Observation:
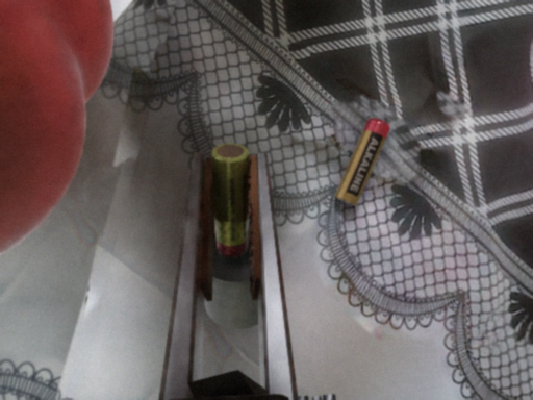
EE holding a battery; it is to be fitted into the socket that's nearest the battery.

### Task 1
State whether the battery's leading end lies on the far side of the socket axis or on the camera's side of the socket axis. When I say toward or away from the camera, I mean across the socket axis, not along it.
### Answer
camera's side
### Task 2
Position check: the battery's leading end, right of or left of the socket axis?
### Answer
left
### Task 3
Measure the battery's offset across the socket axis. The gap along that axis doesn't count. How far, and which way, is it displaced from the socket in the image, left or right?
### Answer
2.1 mm left
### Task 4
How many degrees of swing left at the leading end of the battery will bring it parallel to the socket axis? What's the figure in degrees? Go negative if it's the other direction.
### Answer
-1
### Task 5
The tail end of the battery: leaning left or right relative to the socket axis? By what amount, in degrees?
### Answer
1° right
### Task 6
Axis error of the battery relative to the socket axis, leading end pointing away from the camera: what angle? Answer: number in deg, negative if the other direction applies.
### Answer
-1
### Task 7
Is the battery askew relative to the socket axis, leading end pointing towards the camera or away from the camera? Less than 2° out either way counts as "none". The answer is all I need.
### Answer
none
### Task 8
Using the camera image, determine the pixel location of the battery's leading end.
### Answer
(232, 250)
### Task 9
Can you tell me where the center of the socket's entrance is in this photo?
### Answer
(237, 252)
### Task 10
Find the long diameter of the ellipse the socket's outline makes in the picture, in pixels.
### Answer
36
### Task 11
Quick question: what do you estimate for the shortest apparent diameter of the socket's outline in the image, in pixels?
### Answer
26
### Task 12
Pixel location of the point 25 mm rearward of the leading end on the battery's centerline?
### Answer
(231, 205)
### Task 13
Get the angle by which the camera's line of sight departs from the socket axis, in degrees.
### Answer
44
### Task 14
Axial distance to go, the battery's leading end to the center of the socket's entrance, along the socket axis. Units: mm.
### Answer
2.6 mm
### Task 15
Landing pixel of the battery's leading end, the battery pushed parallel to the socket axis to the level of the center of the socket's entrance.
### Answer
(232, 254)
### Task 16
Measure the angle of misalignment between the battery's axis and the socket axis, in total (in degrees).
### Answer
2
